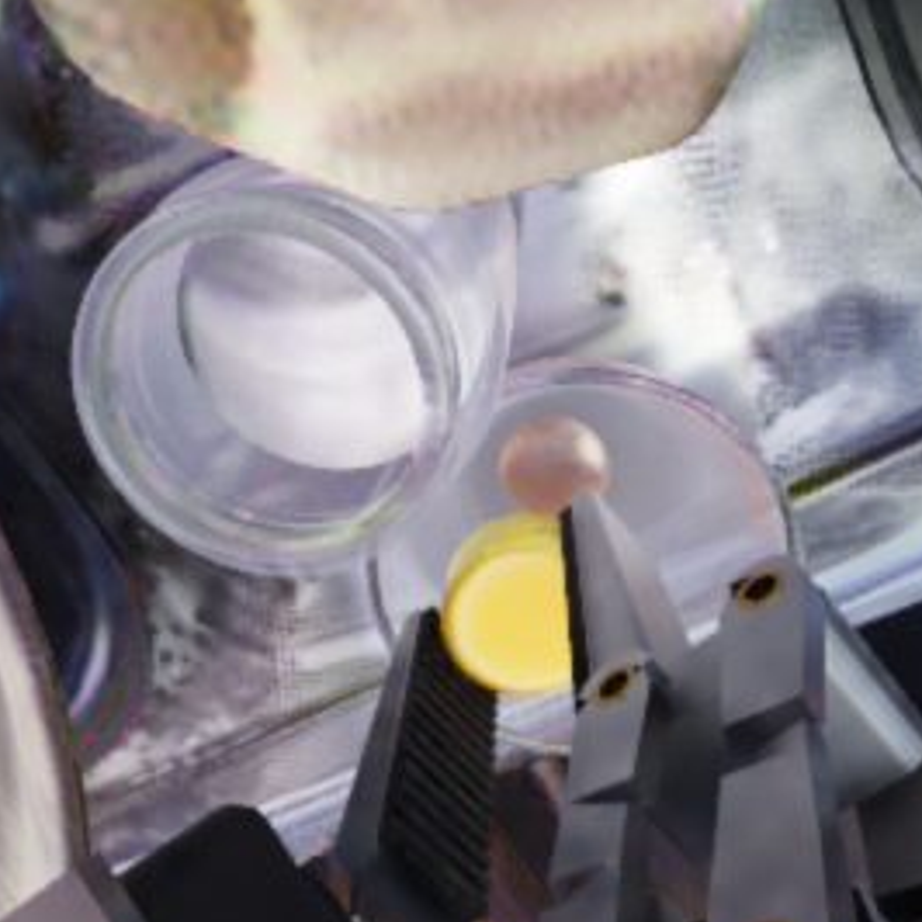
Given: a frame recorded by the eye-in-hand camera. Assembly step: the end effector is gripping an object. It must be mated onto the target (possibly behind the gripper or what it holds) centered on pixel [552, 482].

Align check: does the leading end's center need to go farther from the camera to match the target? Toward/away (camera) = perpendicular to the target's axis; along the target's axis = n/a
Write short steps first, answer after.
Leading end at x=525, y=587, target at x=552, y=482
Gap along the axis ≈ 31.1 mm
Pushed straight on, it lands at x=530, y=518
Its miss has a component of 37.2 px farther from the camera
Scale that way ≈ 4.1 px/mm
Offset = 37.2 / 4.1 = 9.1 mm
Answer: No
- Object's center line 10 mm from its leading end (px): x=527, y=613
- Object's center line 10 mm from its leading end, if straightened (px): x=523, y=613
